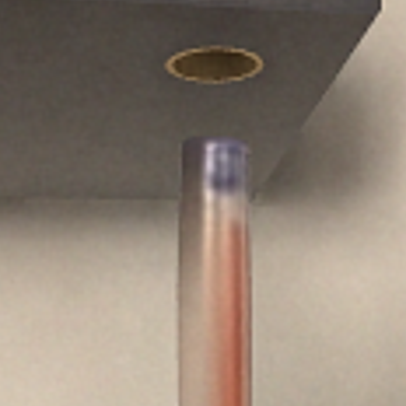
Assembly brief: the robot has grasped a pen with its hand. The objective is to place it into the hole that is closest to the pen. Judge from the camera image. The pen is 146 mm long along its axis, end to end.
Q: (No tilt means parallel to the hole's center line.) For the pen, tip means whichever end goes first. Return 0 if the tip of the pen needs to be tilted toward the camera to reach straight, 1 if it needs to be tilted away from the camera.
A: 1

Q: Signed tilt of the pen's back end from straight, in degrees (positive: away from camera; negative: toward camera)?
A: +5°

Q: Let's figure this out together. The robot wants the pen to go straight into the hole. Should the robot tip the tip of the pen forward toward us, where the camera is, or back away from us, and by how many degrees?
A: Back away from us, 5 degrees.
